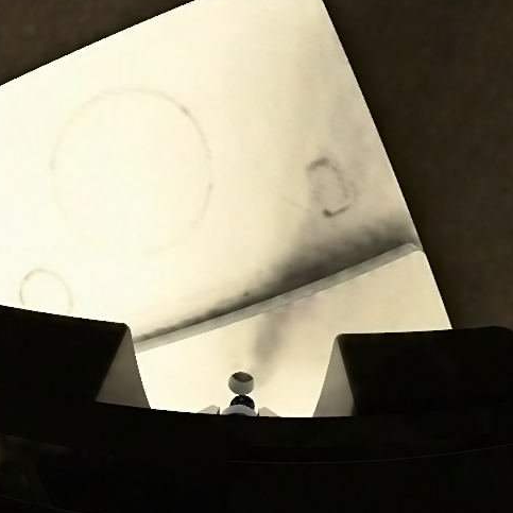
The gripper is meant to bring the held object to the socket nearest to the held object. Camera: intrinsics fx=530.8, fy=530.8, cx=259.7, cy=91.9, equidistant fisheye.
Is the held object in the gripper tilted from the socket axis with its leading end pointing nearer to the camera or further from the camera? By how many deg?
further, 9 degrees
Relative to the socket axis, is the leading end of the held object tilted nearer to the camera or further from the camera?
further
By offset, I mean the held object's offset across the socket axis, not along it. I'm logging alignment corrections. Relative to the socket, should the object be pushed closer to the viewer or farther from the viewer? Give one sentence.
It should be pushed closer to the viewer.
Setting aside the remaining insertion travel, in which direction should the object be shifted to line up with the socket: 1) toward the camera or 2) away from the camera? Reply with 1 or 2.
1
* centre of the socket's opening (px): [241, 383]
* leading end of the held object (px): [242, 405]
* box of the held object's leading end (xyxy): [230, 394, 254, 416]
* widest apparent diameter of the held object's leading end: 25 px
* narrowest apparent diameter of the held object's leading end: 22 px
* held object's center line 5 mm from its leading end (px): [241, 410]
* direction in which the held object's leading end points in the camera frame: [0.03, 0.26, 0.97]
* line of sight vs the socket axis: 26 degrees
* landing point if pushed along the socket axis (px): [244, 389]
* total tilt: 9 degrees
